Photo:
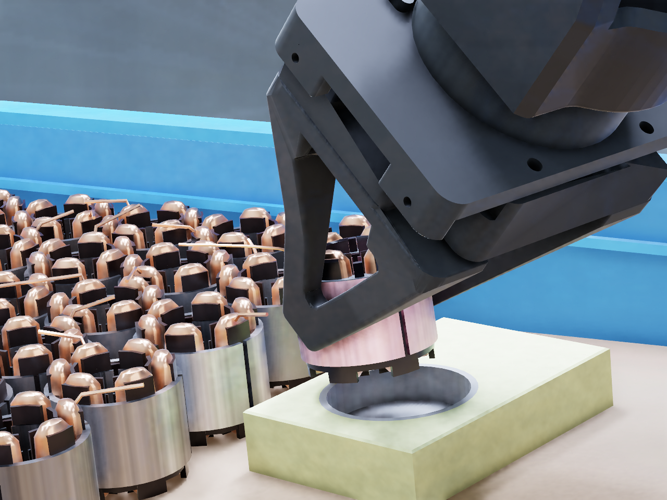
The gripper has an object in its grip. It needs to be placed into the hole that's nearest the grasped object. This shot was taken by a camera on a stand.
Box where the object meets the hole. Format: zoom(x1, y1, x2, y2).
zoom(160, 150, 500, 490)
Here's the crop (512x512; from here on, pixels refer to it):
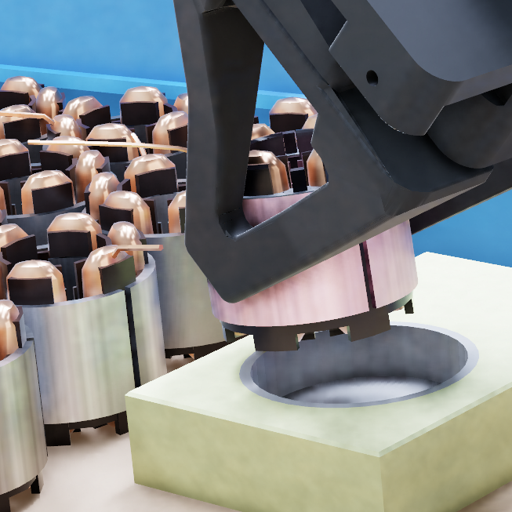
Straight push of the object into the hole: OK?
No. Swing the object's tail end 3° right and 5° towards the camera, pivoting on its lower end. Shift the object 6.4 mm right and 3.2 mm towards the camera. Then slide it straight in.
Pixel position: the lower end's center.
(319, 322)
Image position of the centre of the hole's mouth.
(359, 363)
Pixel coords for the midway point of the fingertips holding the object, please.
(290, 244)
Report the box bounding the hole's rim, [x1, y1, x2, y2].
[251, 325, 467, 403]
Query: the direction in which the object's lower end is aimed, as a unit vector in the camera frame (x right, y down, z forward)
[0.15, 0.97, 0.20]
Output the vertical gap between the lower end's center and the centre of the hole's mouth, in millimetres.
7.2 mm
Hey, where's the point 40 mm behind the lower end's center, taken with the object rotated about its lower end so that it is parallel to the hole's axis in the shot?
(299, 109)
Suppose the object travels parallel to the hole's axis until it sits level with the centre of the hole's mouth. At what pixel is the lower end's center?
(322, 360)
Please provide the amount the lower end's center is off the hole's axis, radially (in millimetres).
7.2 mm
